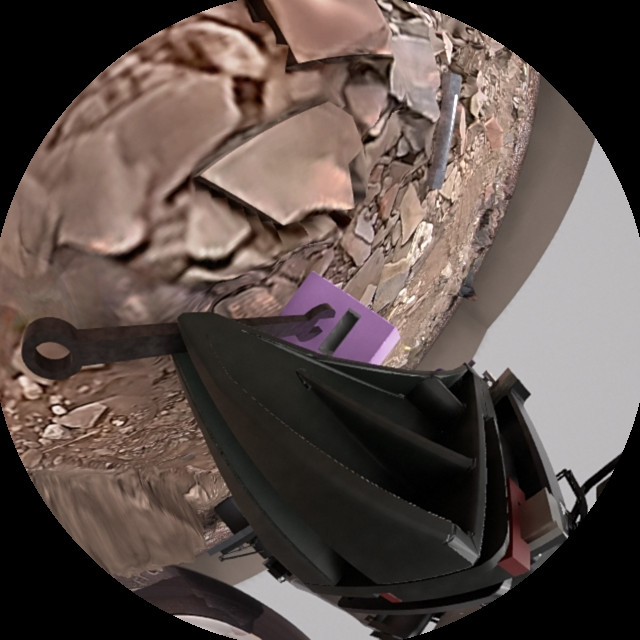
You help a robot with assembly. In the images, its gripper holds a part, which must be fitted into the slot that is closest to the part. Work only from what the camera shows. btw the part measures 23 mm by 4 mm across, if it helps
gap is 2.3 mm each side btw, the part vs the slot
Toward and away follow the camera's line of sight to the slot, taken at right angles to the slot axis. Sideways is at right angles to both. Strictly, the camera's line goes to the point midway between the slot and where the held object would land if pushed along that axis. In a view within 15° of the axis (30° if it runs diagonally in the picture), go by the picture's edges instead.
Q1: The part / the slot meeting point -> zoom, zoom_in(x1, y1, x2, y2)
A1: zoom_in(250, 210, 420, 380)
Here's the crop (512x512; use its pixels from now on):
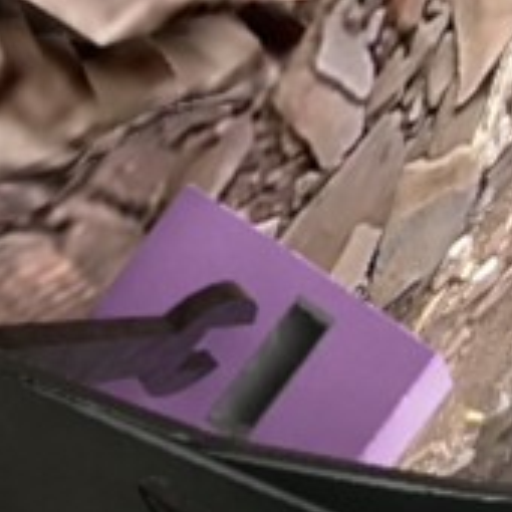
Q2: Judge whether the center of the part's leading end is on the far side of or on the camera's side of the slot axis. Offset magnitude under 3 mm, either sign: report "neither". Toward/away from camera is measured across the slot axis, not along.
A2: far side
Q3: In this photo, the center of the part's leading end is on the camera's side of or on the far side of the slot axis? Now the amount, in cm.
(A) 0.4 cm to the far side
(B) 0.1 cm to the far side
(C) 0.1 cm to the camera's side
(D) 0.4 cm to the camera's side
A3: A
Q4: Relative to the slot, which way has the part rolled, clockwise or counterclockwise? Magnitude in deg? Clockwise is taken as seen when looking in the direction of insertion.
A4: clockwise, 11 degrees
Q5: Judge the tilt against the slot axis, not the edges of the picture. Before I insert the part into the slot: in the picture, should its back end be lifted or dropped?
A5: Lifted
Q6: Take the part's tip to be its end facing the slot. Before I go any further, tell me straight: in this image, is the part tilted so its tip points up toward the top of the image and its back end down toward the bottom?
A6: Yes
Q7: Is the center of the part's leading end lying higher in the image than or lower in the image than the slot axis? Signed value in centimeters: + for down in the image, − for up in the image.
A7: -0.2
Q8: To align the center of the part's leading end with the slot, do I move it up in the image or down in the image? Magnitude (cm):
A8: down, 0.2 cm
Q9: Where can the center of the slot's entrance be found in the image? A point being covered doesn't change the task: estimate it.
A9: (269, 371)
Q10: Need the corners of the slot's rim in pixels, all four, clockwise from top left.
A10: (295, 301), (329, 326), (241, 441), (210, 414)
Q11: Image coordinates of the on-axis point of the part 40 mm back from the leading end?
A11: (61, 355)
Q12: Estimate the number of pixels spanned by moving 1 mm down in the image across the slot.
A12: 5.2
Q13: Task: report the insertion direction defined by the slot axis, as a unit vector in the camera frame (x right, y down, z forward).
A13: [0.40, 0.23, 0.89]
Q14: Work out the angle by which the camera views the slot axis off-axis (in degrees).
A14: 22 degrees
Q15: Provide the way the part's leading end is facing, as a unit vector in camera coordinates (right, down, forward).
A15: [0.56, -0.05, 0.83]
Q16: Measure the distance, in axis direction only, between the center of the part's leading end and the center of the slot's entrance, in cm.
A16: 1.5 cm
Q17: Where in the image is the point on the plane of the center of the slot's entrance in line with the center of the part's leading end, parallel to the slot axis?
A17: (258, 354)
